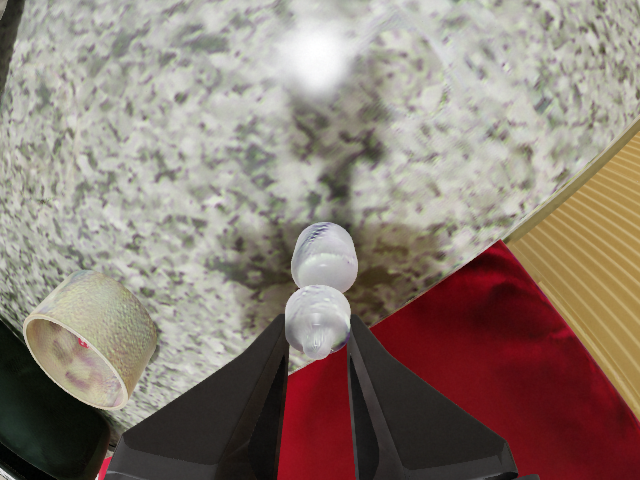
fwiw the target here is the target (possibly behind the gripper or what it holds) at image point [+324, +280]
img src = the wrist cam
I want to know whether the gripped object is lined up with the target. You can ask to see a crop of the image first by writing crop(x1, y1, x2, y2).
crop(230, 180, 410, 360)
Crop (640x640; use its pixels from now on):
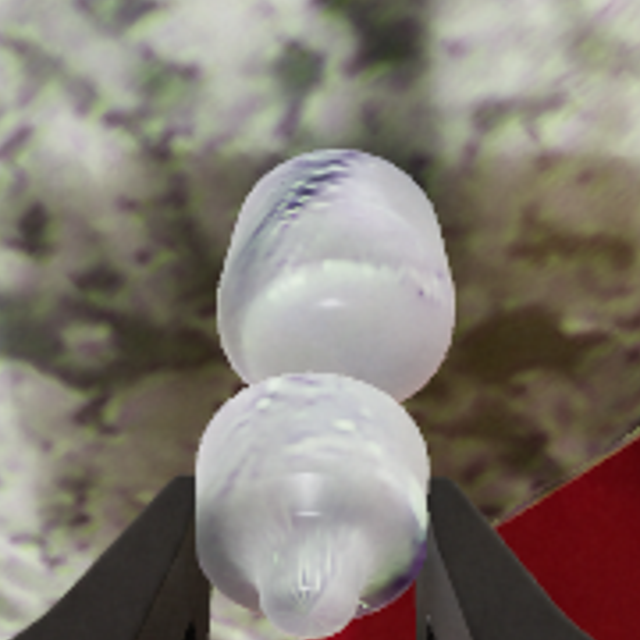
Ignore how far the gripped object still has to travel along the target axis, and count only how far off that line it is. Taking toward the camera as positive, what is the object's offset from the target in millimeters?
2.0 mm
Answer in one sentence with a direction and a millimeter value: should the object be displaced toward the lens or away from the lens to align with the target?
It should be displaced 2.0 mm away from the lens.
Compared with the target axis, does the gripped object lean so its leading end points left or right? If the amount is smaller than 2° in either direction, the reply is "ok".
ok
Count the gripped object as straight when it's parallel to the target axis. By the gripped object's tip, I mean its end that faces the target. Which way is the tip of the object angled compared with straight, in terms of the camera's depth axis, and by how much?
Toward the camera, 2°
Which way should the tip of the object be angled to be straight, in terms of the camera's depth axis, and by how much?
Away from the camera, 2°
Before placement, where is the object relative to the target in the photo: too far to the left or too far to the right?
It's too far to the left.
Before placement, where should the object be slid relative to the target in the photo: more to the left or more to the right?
It should be slid more to the right.
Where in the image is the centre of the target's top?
(334, 356)
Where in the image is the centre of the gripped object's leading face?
(313, 459)
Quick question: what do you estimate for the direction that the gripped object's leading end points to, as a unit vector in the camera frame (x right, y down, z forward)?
[0.01, -0.48, 0.88]
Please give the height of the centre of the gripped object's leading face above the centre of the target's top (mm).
21.9
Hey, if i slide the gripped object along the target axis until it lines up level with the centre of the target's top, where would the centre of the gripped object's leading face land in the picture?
(318, 341)
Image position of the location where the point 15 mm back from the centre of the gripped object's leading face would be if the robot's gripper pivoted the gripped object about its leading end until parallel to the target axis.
(308, 561)
